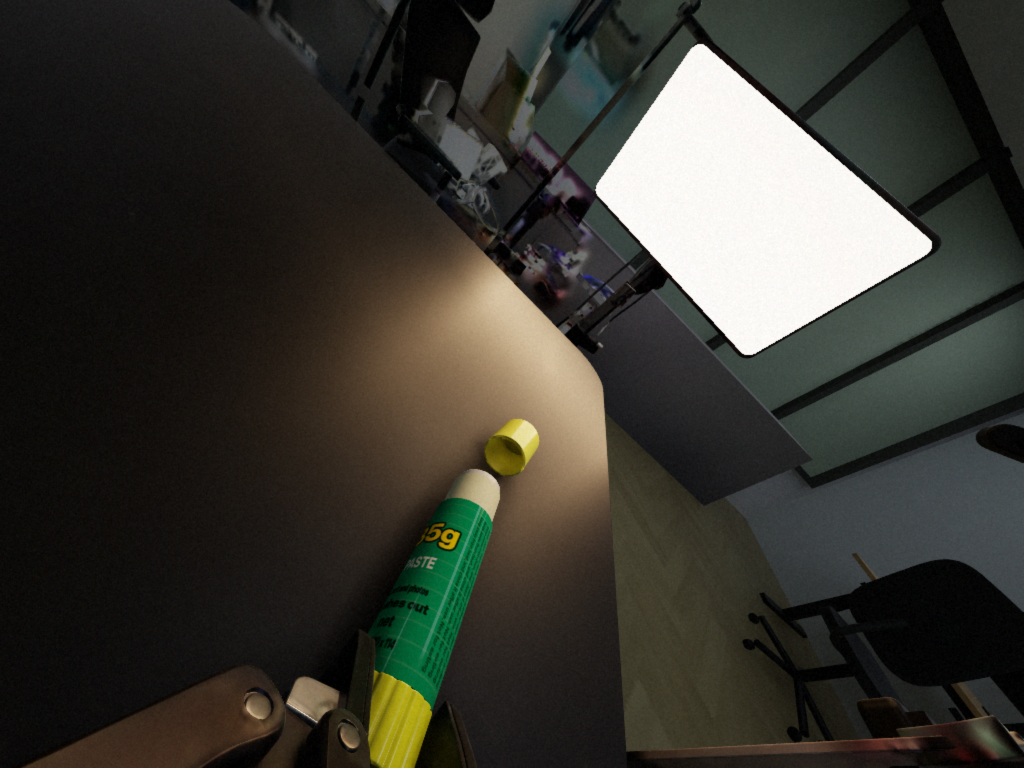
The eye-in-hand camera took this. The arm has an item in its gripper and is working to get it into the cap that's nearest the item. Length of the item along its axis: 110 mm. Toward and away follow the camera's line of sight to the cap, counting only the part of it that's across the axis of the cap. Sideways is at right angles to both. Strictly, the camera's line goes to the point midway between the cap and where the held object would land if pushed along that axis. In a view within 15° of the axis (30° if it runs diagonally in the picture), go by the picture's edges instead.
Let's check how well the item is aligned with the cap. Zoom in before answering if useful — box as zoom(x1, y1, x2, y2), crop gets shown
zoom(280, 350, 600, 670)
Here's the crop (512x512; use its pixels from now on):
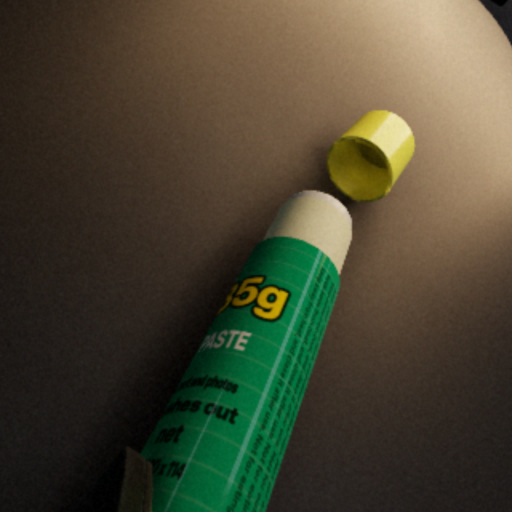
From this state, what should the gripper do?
Tilt the item's rear end 13° to the left, pivoting on its leading end. Then guide it straight in.
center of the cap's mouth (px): [358, 169]
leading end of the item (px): [318, 217]
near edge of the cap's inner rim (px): [376, 148]
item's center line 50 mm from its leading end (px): [261, 347]
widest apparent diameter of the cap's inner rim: 68 px
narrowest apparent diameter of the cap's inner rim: 53 px
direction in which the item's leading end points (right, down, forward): [0.22, -0.43, 0.88]
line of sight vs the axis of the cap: 38°
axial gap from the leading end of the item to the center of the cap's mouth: 34.9 mm
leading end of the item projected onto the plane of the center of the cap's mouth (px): [358, 170]
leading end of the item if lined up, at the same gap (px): [318, 216]
